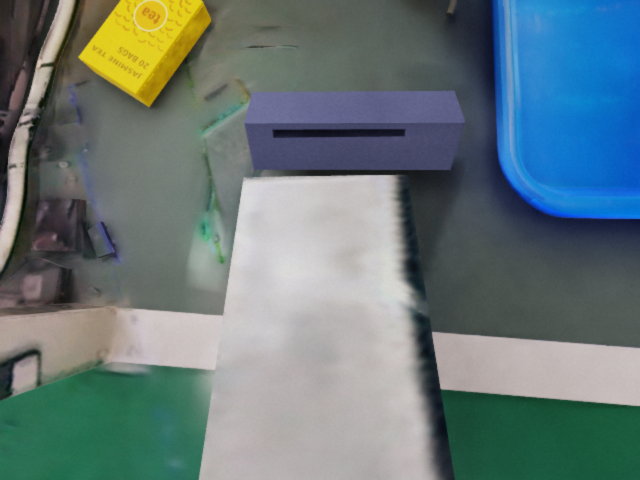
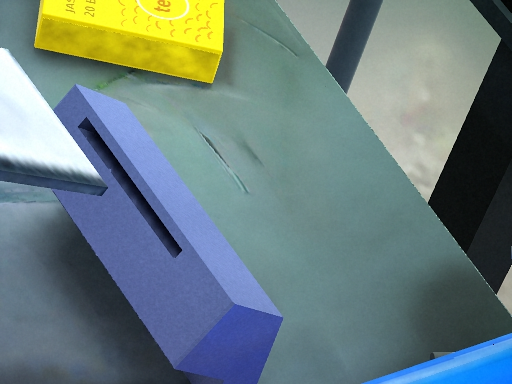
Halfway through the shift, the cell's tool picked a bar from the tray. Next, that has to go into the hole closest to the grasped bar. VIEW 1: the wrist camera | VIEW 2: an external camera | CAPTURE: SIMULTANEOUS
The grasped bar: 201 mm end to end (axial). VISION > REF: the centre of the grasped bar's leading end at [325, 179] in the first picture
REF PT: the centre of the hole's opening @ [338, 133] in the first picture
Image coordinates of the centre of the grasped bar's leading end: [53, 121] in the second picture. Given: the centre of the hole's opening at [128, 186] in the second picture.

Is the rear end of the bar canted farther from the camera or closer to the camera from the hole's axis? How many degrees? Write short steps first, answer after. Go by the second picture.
If it were straight, the bar would be seen about 42° from end-on
It's seen about 45° from end-on
Its rear end leans 45 - 42 = 3° farther from the camera, so its leading end points closer to the camera
Answer: farther, 3 degrees
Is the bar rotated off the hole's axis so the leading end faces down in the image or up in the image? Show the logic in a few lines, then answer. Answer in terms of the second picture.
Leading end at [53, 121]
20 mm back along its center line: [15, 114]
If it were straight, that would be at [18, 108]
The difference has a component of 6.2 px down in the image
At about 2.72 px/mm, that's 6.2 / 2.72 = 2.3 mm
Its rear end leans asin(2.3 / 20) = 7° that way, so its leading end points up in the image
Answer: up
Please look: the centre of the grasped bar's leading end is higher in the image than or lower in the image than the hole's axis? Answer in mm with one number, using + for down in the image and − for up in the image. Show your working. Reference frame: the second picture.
Leading end at [53, 121], hole at [128, 186]
Gap along the axis ≈ 54.5 mm
Pushed straight in, it lands at [140, 153]
Its miss has a component of 35.3 px up in the image
Scale that way ≈ 2.51 px/mm
Offset = 35.3 / 2.51 = 14.1 mm
Answer: -14.1
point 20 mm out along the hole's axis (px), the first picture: [338, 154]
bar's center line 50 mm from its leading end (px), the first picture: [325, 270]
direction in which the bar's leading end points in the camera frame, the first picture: [0.01, -0.84, 0.54]
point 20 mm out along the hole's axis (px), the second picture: [97, 176]
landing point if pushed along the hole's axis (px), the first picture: [327, 115]
